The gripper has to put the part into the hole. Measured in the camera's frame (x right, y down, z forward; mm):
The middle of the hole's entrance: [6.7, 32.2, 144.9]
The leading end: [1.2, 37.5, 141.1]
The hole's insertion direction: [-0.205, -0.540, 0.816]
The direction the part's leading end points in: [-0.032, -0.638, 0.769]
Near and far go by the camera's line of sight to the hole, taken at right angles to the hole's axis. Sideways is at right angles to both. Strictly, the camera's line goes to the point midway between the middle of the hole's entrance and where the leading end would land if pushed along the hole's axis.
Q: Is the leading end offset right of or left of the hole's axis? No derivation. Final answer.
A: left

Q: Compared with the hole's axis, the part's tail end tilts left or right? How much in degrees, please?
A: left, 11.1 deg

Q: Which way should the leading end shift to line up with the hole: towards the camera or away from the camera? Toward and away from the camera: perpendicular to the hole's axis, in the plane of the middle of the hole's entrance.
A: towards

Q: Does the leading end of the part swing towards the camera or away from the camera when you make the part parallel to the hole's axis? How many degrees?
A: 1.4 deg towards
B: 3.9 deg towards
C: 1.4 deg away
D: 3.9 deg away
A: D
